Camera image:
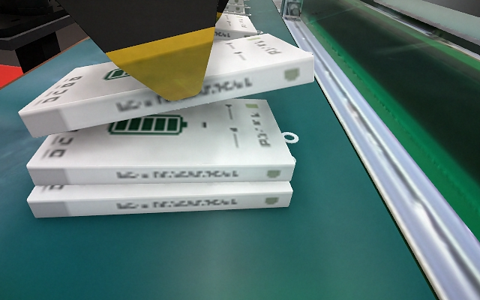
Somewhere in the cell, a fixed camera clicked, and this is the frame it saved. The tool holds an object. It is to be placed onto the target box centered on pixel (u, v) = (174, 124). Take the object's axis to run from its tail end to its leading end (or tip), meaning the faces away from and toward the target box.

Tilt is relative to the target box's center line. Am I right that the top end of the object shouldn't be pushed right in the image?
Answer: No
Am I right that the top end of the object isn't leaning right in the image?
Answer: Yes
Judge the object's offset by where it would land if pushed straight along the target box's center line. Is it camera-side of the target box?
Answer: No.
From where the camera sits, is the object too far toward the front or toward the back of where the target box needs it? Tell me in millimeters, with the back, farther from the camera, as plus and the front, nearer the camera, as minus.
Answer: +5.7 mm
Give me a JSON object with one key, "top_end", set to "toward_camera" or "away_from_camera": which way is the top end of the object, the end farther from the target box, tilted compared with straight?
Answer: {"top_end": "away_from_camera"}
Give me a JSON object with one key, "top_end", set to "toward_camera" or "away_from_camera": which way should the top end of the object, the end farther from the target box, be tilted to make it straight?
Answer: {"top_end": "toward_camera"}
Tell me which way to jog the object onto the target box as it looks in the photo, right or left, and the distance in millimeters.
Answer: Left, 3.7 millimeters
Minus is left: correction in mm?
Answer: -3.7 mm
